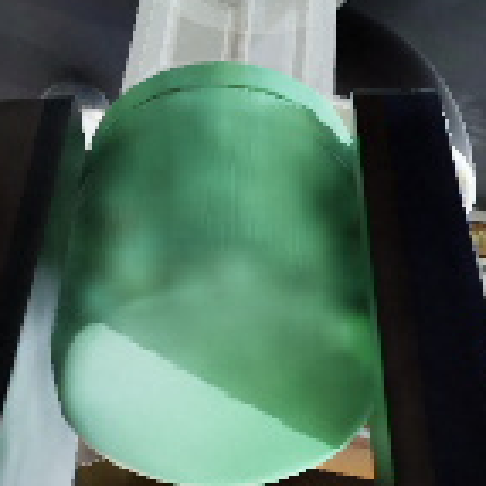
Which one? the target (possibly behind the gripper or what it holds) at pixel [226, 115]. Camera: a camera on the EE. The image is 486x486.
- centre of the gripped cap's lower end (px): [221, 167]
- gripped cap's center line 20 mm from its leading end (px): [215, 358]
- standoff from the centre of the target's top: 5.1 mm
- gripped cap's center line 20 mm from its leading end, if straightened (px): [193, 401]
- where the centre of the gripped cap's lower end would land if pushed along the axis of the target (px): [227, 118]
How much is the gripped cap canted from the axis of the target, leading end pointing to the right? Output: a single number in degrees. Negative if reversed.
-4
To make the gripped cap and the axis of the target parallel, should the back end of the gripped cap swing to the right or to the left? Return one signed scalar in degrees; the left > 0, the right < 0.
4
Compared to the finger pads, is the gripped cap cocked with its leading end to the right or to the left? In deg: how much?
0°
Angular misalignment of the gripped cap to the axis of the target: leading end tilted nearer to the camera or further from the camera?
further
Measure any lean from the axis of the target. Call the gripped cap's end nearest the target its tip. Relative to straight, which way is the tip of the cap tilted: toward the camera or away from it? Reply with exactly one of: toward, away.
away
